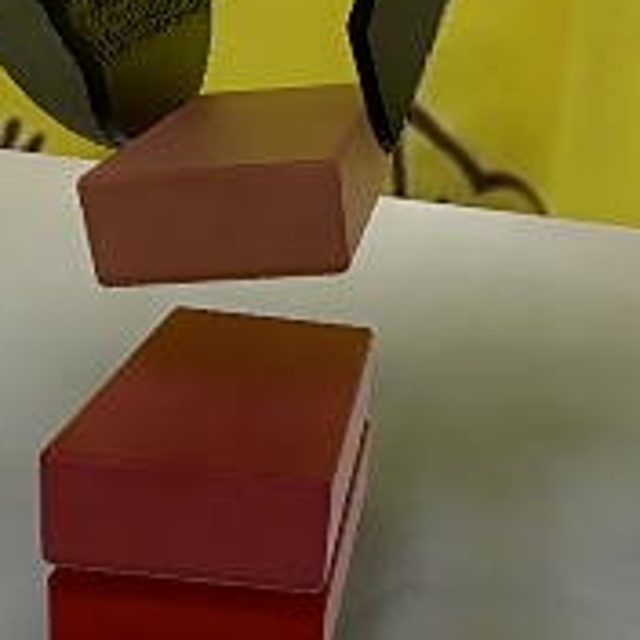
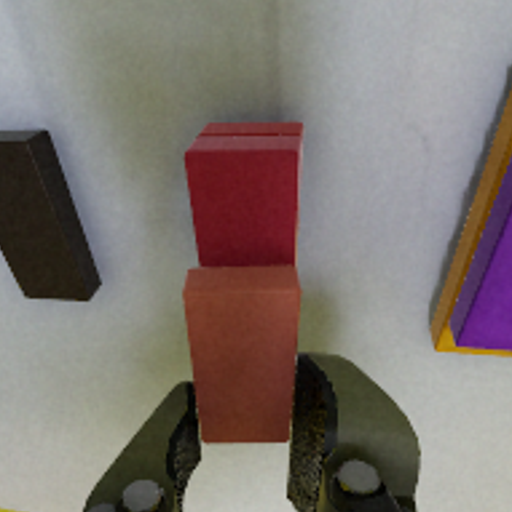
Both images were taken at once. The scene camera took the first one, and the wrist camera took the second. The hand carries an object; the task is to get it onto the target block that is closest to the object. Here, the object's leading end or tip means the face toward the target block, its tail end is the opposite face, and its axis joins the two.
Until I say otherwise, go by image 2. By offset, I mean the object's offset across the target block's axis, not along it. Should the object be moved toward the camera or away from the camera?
toward the camera
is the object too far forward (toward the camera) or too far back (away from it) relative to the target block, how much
too far back, 23.3 mm
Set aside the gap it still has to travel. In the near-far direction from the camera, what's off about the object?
It's too far from the camera.
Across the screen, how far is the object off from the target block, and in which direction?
6.9 mm to the right
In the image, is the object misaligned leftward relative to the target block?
No
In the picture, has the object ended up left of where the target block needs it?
No
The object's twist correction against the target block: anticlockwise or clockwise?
The twist correction is anticlockwise.
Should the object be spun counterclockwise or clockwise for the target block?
Counterclockwise
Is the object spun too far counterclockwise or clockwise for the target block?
Clockwise
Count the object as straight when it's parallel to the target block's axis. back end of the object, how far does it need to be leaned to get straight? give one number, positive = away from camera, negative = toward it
+7°
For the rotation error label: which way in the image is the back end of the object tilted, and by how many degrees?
Right, 9°
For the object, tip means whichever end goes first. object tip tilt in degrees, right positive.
-9
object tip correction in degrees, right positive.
9
